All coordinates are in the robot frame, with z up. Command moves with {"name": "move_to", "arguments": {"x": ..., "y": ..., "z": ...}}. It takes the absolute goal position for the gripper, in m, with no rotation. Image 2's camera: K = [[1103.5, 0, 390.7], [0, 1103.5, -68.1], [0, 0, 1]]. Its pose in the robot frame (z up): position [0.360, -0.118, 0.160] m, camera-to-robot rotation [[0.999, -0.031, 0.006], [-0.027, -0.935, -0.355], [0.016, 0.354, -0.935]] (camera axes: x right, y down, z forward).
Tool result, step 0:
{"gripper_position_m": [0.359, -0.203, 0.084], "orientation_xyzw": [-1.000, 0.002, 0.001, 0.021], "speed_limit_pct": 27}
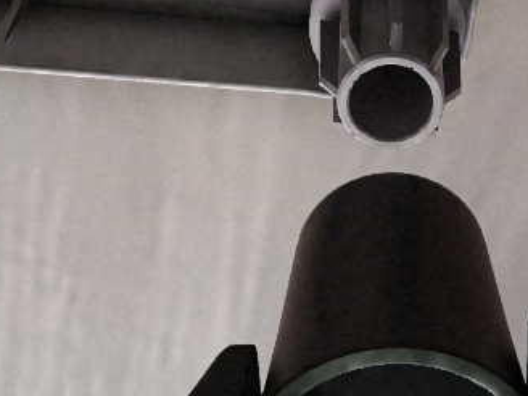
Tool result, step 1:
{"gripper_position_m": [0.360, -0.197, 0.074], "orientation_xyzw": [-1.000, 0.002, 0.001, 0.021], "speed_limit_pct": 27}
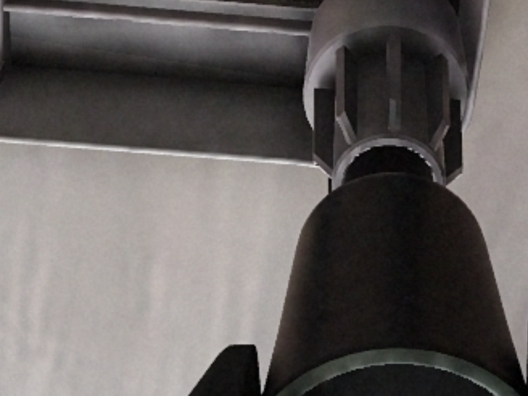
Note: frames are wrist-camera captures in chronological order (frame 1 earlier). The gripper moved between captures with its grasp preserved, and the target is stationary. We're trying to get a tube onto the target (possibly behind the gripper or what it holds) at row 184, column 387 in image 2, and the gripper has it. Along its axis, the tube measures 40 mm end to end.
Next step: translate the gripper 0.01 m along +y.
{"name": "move_to", "arguments": {"x": 0.360, "y": -0.187, "z": 0.074}}
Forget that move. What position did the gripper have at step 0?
[0.359, -0.203, 0.084]
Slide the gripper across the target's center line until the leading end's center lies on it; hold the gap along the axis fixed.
{"name": "move_to", "arguments": {"x": 0.360, "y": -0.193, "z": 0.074}}
